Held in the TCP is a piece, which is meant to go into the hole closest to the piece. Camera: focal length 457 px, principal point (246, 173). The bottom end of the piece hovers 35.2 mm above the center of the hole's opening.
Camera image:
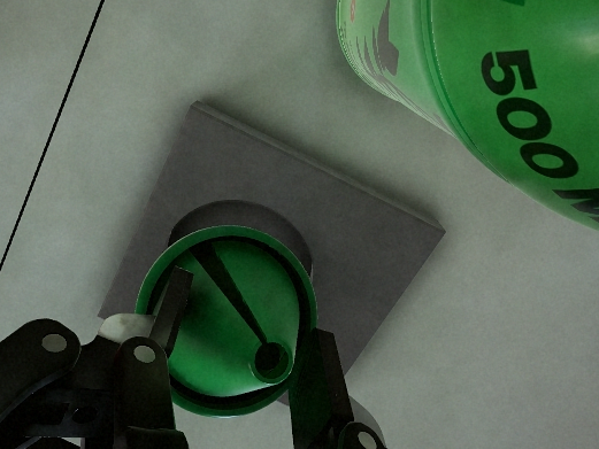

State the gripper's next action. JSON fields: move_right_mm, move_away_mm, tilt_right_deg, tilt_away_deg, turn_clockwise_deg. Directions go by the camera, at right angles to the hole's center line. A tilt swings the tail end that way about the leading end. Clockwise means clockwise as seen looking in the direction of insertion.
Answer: {"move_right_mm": -0.3, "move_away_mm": 0.4, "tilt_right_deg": -11, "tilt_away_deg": 29, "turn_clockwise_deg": 0}

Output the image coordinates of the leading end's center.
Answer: (226, 315)

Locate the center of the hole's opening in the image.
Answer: (235, 271)

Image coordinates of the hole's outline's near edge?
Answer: (252, 202)

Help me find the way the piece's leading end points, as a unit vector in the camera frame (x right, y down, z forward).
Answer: [-0.21, 0.14, 0.97]

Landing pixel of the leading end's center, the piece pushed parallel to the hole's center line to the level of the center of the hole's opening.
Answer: (236, 270)
